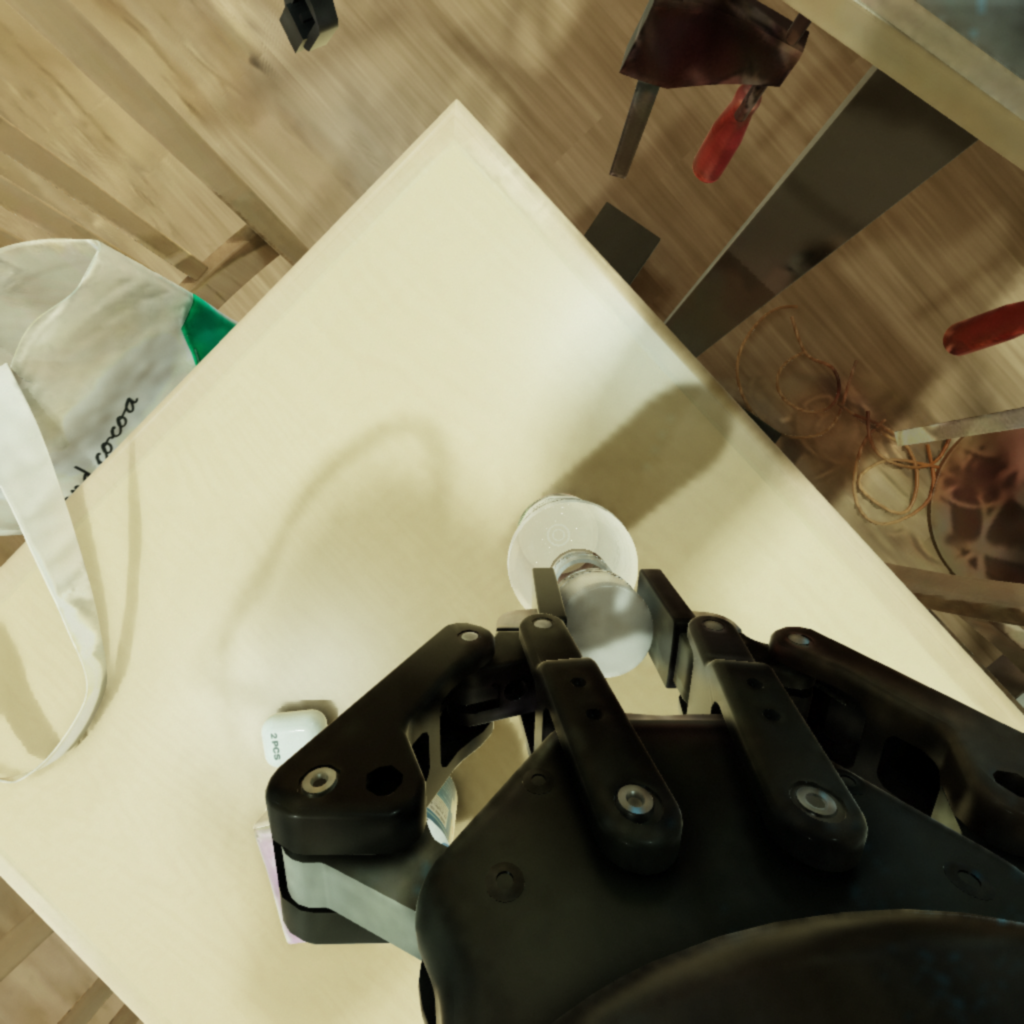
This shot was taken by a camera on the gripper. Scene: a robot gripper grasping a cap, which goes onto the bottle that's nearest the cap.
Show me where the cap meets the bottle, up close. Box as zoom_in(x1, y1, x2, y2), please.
zoom_in(510, 510, 680, 680)
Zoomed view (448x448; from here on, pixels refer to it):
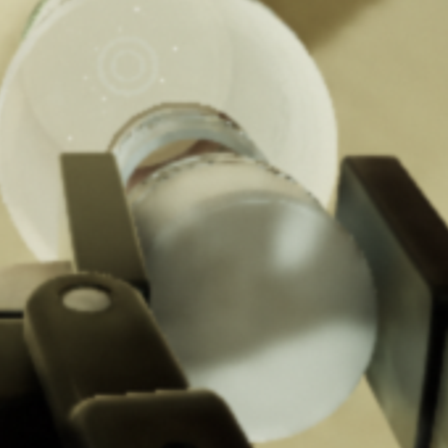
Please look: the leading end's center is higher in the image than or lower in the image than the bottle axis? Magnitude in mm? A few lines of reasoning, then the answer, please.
Leading end at x=217, y=274, bottle at x=193, y=210
Gap along the axis ≈ 20.8 mm
Pushed straight on, it lands at x=201, y=236
Its miss has a component of 25.8 px toward the bottom of the picture
Scale that way ≈ 6.61 px/mm
Offset = 25.8 / 6.61 = 3.9 mm
Final answer: 3.9 mm lower
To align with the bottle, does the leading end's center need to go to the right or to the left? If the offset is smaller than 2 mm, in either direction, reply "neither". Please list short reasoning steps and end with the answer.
Leading end at x=217, y=274, bottle at x=193, y=210
Gap along the axis ≈ 20.8 mm
Pushed straight on, it lands at x=201, y=236
Its miss has a component of 7.4 px to the right
Scale that way ≈ 6.73 px/mm
Offset = 7.4 / 6.73 = 1.1 mm
Final answer: neither
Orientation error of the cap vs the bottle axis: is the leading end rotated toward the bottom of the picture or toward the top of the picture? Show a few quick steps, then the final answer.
Leading end at x=217, y=274
20 mm back along its center line: x=248, y=311
If it were straight, that would be at x=238, y=320
The difference has a component of 9.2 px toward the top of the picture
At about 8.33 px/mm, that's 9.2 / 8.33 = 1.1 mm
Its rear end leans asin(1.1 / 20) = 3° that way, so its leading end points toward the bottom of the picture
Final answer: down
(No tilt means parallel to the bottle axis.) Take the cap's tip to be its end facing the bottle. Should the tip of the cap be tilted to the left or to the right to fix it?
The tip should be tilted to the right.
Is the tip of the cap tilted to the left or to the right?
The tip is tilted to the left.
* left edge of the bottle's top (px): x=109, y=209
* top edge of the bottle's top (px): x=194, y=126
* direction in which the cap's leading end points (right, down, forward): [-0.02, -0.01, 1.00]
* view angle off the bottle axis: 14°
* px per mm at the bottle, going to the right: 6.7
